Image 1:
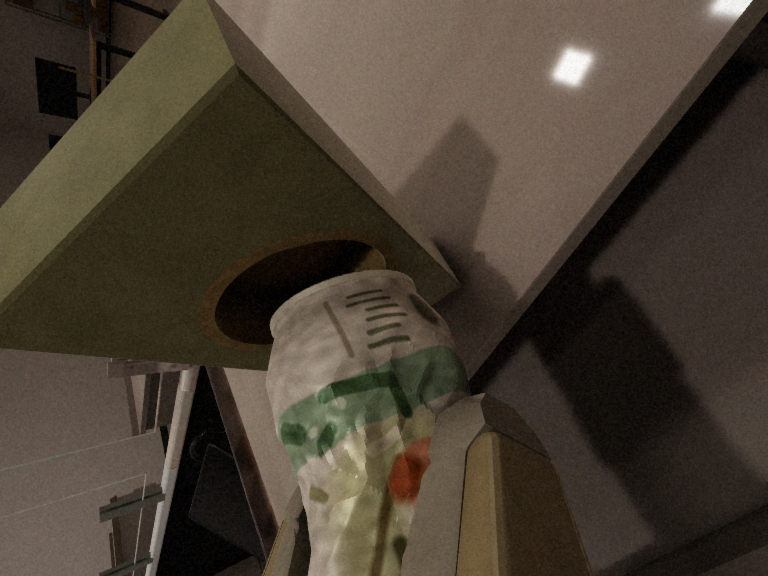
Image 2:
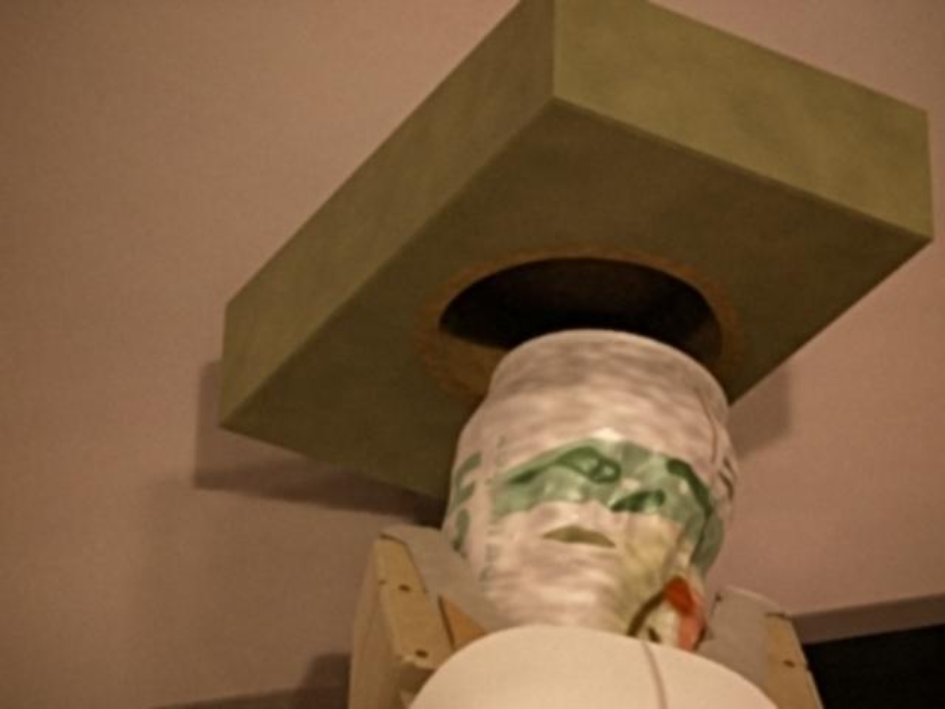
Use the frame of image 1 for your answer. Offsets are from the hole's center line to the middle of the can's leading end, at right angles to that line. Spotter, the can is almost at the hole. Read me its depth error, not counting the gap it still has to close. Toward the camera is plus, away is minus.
+0.7 mm
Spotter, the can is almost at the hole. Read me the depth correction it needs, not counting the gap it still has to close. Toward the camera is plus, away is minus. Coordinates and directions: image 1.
-0.7 mm
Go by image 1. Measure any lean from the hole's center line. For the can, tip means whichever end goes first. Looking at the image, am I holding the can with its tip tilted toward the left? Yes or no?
No
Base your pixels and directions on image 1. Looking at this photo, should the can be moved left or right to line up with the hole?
It should be moved left.
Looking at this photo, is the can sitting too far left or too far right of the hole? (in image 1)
It's sitting too far right.
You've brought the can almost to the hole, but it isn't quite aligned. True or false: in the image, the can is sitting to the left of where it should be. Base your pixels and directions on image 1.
False
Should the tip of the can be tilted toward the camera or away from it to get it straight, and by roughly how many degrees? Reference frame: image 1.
Away from the camera, 4°
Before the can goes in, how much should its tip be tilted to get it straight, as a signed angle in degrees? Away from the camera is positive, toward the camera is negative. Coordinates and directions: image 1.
+4°
